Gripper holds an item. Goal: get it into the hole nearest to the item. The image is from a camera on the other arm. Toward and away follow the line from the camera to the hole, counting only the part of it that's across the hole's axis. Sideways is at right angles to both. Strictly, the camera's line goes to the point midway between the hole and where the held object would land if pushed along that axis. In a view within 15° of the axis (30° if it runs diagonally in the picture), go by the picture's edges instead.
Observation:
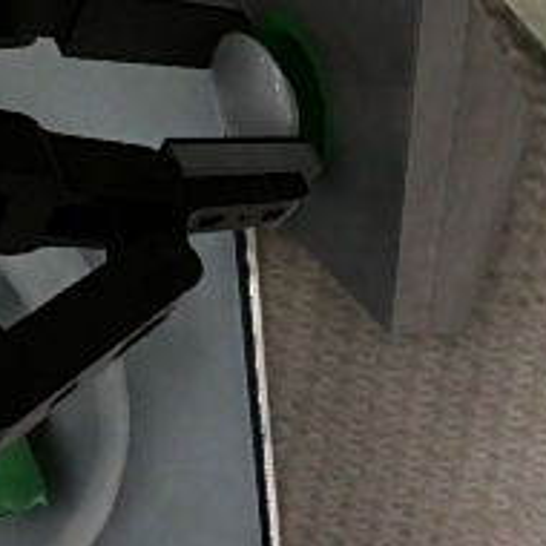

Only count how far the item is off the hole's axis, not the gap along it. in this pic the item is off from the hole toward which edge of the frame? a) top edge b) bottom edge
b

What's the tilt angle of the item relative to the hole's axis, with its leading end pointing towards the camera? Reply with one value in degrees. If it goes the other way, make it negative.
-9.4

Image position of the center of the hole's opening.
x=293, y=101

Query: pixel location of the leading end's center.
x=274, y=105

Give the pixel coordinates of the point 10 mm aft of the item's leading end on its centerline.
x=237, y=103

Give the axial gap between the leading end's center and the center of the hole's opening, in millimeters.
4.4 mm

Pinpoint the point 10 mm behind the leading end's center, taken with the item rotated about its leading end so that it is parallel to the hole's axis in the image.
x=234, y=103

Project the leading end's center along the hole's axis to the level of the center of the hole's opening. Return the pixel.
x=290, y=105
